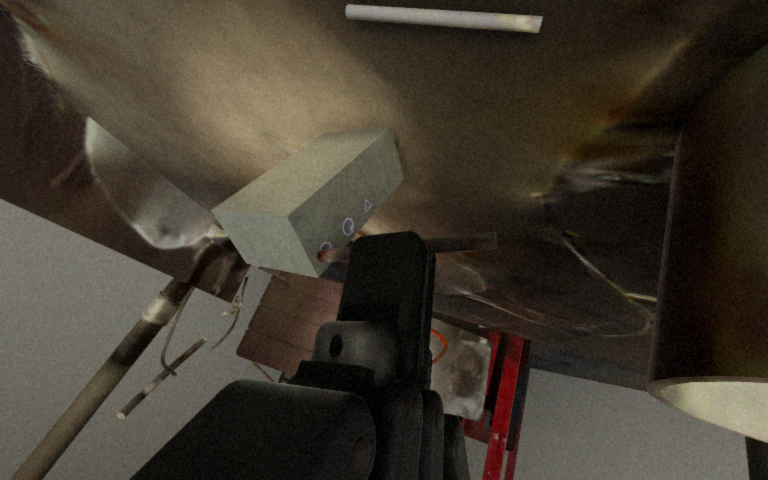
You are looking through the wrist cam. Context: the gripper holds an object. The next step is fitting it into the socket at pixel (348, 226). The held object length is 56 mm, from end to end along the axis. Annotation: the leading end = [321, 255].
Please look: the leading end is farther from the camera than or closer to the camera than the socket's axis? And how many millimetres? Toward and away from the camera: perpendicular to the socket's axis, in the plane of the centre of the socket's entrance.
closer, 19.0 mm
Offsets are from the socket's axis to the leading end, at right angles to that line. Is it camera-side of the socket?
Yes.
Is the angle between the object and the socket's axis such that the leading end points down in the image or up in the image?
down
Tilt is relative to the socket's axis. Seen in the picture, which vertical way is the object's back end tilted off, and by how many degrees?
Up, 11°
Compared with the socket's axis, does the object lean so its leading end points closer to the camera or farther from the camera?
closer
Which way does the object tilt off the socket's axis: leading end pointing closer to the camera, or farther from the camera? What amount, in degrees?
closer, 4°
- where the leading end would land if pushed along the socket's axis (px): [310, 254]
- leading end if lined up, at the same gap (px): [358, 227]
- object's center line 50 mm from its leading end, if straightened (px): [469, 279]
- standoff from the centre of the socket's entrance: 5.1 mm
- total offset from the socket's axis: 22.2 mm
